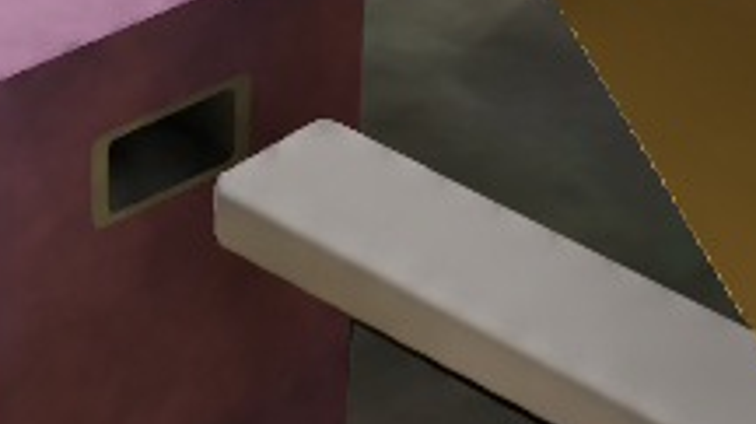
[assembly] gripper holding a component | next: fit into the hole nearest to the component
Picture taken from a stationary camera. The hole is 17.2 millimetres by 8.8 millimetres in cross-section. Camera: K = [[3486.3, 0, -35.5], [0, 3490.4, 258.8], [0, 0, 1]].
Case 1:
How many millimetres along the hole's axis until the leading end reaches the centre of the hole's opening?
10.4 mm
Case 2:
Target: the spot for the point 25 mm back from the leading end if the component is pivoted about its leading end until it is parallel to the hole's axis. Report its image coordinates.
(440, 279)
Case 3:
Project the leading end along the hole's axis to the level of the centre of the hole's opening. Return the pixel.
(190, 134)
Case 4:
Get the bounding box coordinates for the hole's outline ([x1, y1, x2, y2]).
[107, 84, 236, 216]
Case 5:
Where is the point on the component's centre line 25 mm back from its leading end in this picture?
(456, 278)
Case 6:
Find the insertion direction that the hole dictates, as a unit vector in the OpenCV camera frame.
[-0.62, -0.41, 0.66]
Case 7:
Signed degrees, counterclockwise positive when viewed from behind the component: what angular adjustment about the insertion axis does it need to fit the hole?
-5
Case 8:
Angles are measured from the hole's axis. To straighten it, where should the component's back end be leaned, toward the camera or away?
It should be leaned toward the camera.
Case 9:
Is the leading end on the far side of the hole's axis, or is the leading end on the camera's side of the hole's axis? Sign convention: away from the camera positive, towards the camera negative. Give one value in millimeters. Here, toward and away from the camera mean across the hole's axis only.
1.2
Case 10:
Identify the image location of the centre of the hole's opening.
(172, 150)
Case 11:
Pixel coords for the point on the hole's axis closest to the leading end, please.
(242, 191)
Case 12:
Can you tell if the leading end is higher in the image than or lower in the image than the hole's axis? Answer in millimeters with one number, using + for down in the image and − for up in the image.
-2.3
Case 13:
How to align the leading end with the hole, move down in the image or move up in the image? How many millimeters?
2.3 mm down
